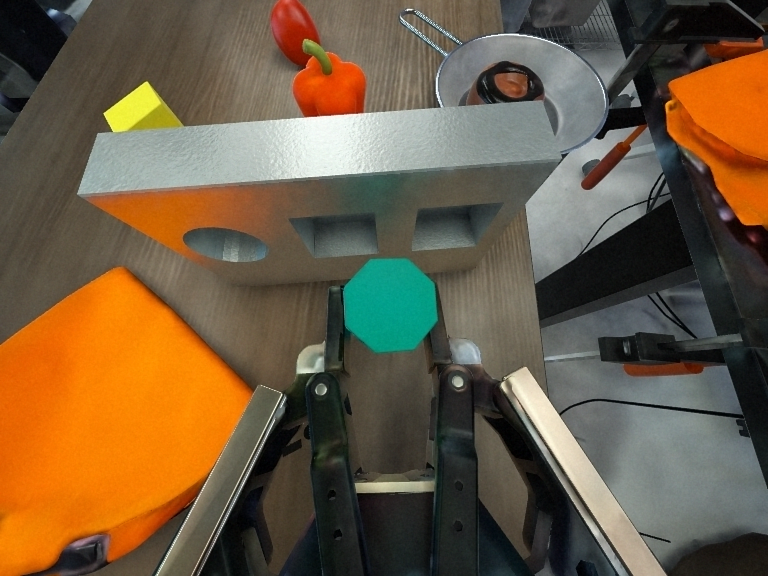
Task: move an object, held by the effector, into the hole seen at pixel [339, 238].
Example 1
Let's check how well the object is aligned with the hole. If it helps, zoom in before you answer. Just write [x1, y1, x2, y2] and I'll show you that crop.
[170, 130, 520, 480]
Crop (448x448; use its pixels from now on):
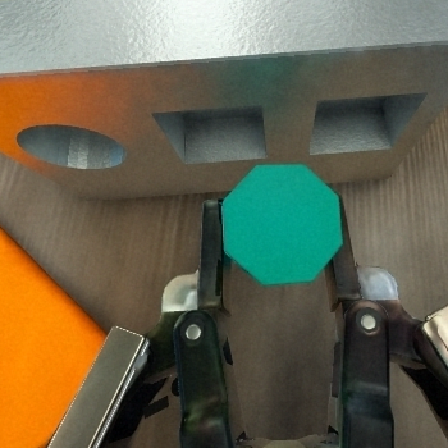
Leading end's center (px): (270, 177)
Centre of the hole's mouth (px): (217, 138)
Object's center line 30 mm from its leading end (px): (274, 259)
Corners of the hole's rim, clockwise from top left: (150, 113), (261, 104), (267, 158), (184, 164)
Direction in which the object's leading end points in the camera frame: [-0.06, -0.99, 0.12]
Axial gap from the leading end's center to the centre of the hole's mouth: 18.7 mm
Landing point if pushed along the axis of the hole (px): (266, 132)
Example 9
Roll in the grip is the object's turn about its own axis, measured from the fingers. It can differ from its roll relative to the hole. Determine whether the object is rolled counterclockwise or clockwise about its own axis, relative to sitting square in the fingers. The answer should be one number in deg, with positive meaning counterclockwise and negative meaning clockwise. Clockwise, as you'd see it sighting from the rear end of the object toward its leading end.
-11
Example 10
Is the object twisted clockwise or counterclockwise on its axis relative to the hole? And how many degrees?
Clockwise, 11 degrees
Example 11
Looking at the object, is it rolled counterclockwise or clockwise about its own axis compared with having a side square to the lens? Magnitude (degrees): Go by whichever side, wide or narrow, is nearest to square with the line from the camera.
Clockwise, 10 degrees
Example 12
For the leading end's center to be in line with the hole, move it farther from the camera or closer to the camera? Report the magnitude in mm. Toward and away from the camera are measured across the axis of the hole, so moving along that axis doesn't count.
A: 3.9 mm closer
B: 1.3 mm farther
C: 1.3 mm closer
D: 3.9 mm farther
D
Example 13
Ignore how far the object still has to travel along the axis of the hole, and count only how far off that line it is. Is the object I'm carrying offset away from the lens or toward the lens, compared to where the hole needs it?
It's offset toward the lens.
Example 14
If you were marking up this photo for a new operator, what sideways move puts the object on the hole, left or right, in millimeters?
Left, 19.3 mm
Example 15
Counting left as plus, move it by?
19.3 mm
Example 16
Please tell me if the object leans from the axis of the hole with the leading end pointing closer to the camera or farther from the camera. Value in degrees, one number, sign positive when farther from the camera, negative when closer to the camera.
-11
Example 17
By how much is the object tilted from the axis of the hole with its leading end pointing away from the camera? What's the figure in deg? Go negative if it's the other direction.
-11
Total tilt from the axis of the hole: 11 degrees
